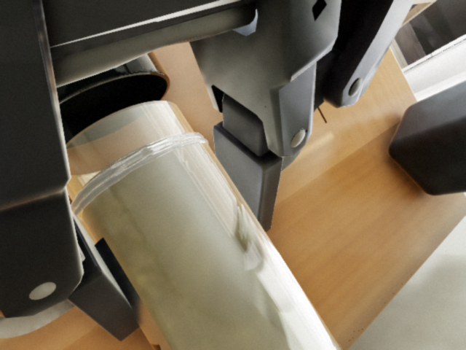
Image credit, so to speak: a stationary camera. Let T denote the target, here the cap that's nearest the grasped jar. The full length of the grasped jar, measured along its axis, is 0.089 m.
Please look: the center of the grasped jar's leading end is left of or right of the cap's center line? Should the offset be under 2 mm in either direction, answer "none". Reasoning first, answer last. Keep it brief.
Leading end at (122, 141), cap at (104, 115)
Gap along the axis ≈ 9.1 mm
Pushed straight in, it lands at (106, 115)
Its miss has a component of 2.5 px right
Scale that way ≈ 3.49 px/mm
Offset = 2.5 / 3.49 = 0.7 mm
So: none

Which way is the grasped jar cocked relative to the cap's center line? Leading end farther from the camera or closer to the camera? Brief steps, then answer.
Leading end at (122, 141)
50 mm back along its center line: (212, 284)
If it were straight, that would be at (206, 281)
The difference has a component of 7.5 px closer to the camera
At about 1.11 px/mm, that's 7.5 / 1.11 = 6.8 mm
Its tail end leans asin(6.8 / 50) = 8° that way, so its leading end points farther from the camera
So: farther
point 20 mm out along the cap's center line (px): (139, 173)
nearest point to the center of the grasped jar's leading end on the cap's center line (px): (120, 142)
